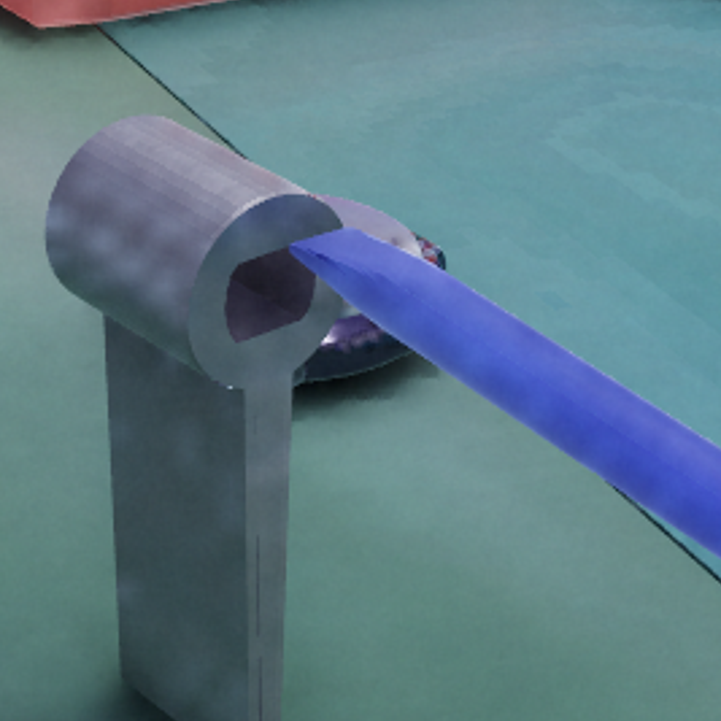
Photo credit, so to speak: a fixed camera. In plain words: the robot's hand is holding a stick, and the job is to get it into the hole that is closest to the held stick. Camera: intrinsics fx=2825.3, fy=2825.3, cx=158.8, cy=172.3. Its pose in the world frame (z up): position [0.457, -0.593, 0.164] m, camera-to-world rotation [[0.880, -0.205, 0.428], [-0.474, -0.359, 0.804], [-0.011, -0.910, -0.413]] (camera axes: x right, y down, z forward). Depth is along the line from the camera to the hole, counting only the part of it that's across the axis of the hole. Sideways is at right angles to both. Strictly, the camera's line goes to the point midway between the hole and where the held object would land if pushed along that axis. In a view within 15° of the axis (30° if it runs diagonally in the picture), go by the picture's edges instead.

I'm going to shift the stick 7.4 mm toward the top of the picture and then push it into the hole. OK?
Not yet. That move goes the wrong way. Swing the stick's back end 3.7° toward the top of the picture, pivoting on its leading end. Move the stick 7.4 mm toward the bottom of the picture. Then guide it straight in.

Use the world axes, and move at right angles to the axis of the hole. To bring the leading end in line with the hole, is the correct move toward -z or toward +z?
-z

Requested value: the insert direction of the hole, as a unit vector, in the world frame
[-0.14, 0.99, 0.00]

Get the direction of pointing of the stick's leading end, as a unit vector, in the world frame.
[-0.10, 0.99, 0.05]

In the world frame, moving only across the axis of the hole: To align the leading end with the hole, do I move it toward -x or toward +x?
-x

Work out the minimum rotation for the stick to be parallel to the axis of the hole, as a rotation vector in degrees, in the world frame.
[-3, 0, 2]
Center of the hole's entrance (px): (270, 292)
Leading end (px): (318, 237)
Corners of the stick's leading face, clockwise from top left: (287, 241), (350, 223), (350, 234), (286, 252)
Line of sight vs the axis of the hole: 45.9°
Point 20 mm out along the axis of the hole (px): (395, 363)
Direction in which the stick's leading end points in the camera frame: [-0.56, -0.38, 0.73]
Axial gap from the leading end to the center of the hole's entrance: 2.4 mm
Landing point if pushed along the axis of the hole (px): (304, 230)
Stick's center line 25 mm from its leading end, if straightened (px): (481, 325)
